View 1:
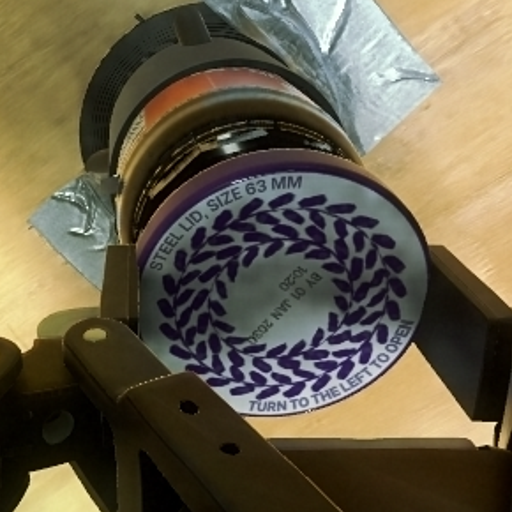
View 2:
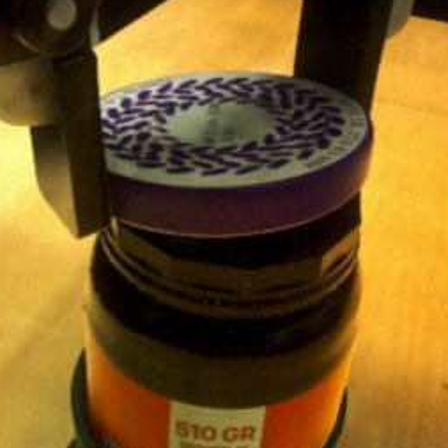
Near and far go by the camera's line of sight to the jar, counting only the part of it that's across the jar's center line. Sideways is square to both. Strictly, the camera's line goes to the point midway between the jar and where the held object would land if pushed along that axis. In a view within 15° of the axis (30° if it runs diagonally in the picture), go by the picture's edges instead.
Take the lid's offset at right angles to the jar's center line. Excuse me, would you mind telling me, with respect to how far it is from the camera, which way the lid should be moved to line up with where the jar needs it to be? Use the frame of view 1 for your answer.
Nearer the camera
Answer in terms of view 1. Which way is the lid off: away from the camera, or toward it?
away
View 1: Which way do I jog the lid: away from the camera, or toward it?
toward
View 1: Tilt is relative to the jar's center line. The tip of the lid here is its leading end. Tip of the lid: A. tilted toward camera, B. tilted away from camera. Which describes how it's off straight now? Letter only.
A
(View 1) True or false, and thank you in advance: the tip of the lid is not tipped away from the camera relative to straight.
True
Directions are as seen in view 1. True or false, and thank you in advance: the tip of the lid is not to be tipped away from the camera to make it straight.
False
